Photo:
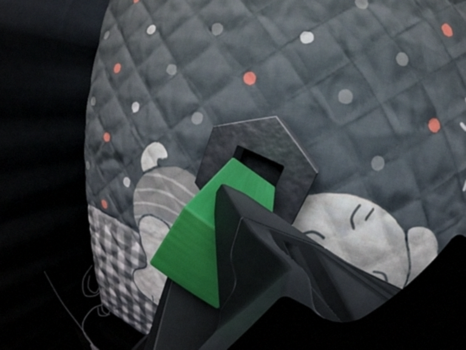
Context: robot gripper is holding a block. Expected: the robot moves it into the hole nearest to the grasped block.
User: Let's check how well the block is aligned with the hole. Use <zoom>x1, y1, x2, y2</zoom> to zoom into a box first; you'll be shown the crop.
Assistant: <zoom>90, 70, 340, 320</zoom>
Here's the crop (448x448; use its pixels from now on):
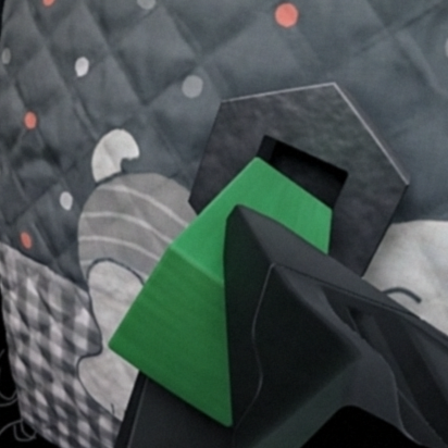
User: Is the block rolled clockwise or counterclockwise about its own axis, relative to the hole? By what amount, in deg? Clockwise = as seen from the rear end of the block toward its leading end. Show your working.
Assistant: Across its leading end, its midline runs from (232, 191) to (306, 243)
Matched to the hole, that would run from (227, 200) to (311, 235)
So it's rolled about 14° clockwise
Final answer: 14° clockwise
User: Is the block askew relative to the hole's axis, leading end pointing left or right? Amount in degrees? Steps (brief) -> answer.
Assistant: Leading end at (269, 217)
50 mm back along its center line: (228, 298)
If it were straight, that would be at (189, 275)
The difference has a component of 36.9 px right
At about 4.43 px/mm, that's 36.9 / 4.43 = 8.3 mm
Its rear end leans asin(8.3 / 50) = 10° that way, so its leading end points left
Final answer: 10° left
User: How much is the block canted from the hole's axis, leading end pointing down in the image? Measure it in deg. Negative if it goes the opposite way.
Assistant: -5
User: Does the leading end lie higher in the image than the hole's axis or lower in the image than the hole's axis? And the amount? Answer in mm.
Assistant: 6.1 mm lower
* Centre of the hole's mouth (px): (289, 194)
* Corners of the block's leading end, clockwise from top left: (256, 155), (333, 210), (281, 274), (209, 224)
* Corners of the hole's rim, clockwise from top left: (264, 133), (349, 172), (312, 253), (234, 213)
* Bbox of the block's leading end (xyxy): [209, 155, 333, 274]
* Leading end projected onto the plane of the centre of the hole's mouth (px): (277, 211)
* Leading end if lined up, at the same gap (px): (281, 199)
